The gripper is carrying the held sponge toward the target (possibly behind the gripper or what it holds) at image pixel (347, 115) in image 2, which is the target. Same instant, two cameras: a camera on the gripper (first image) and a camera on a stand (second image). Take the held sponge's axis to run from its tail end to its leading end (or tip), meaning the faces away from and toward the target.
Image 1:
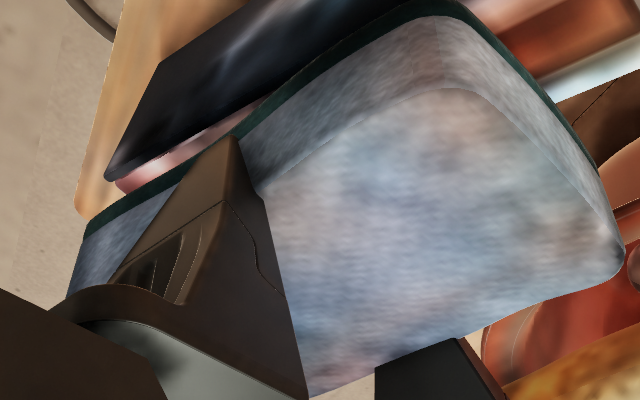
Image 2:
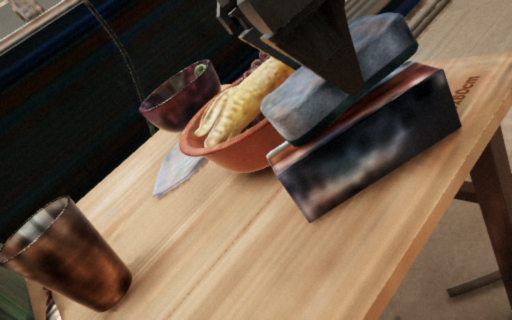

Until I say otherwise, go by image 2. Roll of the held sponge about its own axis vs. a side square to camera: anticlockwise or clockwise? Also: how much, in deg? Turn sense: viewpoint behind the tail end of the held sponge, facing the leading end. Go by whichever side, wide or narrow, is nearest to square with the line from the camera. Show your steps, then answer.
Across its leading end, its midline runs from [285, 139] to [398, 43]
Square to the camera, that would run from [282, 133] to [406, 45]
So it's rolled about 13° anticlockwise
=> Anticlockwise, 13 degrees
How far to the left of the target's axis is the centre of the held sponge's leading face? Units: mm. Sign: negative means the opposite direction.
-3.5
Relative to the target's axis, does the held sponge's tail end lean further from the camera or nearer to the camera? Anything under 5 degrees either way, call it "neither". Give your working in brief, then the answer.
If it were straight, the held sponge would be seen about 65° from end-on
It's seen about 68° from end-on
Its tail end leans 68 - 65 = 3° further from the camera, so its leading end points nearer to the camera
=> neither
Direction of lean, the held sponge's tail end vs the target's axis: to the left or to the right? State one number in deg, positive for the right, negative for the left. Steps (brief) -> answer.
Leading end at [340, 92]
10 mm back along its center line: [333, 82]
If it were straight, that would be at [335, 81]
The difference has a component of 2.0 px to the left
At about 1.42 px/mm, that's 2.0 / 1.42 = 1.4 mm
Its tail end leans asin(1.4 / 10) = 8° that way, so its leading end points to the right
=> -8
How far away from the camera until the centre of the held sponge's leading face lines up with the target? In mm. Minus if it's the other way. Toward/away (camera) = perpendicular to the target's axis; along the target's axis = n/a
-8.3
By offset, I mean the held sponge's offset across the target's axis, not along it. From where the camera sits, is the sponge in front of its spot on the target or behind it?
behind
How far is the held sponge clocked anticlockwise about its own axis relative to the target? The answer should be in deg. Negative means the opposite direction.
2
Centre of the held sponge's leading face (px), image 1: [327, 201]
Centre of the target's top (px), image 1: [336, 128]
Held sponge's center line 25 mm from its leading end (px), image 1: [327, 290]
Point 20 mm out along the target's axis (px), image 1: [323, 189]
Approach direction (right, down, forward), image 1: [0.16, -0.74, 0.66]
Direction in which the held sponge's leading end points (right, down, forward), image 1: [0.01, -0.74, 0.67]
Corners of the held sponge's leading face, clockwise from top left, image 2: [275, 128], [375, 42], [426, 44], [298, 152]
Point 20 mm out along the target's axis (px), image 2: [336, 93]
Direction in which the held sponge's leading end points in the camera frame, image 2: [0.63, 0.69, 0.37]
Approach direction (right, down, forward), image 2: [0.51, 0.72, 0.46]
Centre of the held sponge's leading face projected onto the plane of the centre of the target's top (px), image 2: [348, 108]
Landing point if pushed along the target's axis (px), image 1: [337, 155]
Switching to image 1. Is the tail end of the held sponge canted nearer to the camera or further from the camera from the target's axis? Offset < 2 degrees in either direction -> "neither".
neither
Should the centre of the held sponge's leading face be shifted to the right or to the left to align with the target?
Left
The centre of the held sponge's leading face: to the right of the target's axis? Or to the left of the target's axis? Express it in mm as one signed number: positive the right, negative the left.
1.5
